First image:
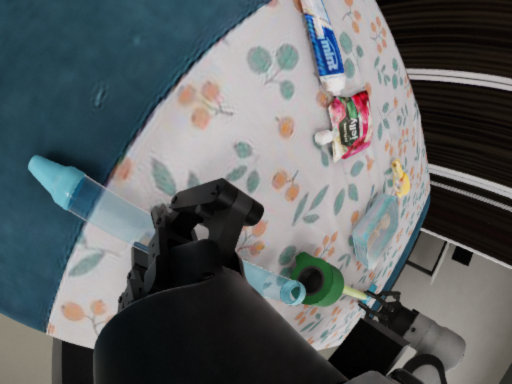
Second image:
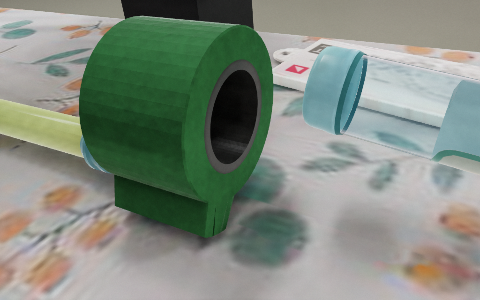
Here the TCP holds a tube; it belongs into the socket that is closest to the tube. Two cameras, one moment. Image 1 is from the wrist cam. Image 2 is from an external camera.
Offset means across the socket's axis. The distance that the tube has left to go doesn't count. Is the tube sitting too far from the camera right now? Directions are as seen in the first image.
No
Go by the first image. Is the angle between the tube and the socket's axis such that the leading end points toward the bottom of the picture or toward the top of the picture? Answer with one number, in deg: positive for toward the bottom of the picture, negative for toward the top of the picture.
1
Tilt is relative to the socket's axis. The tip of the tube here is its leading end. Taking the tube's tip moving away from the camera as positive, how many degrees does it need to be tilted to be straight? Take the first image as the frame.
7°
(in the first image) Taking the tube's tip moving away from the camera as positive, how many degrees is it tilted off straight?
-7°
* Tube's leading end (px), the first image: (296, 294)
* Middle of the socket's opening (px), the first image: (310, 280)
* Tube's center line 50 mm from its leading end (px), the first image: (270, 285)
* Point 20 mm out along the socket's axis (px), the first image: (303, 277)
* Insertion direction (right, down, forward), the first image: [0.64, 0.47, 0.61]
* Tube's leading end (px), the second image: (316, 85)
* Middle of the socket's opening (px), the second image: (236, 117)
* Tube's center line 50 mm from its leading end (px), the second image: (455, 121)
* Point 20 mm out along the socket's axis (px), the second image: (284, 127)
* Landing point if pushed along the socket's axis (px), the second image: (260, 77)
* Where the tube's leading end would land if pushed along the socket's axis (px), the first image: (305, 296)
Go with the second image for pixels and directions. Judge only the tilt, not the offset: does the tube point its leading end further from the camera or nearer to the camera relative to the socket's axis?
Nearer
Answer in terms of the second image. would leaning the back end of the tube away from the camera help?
no
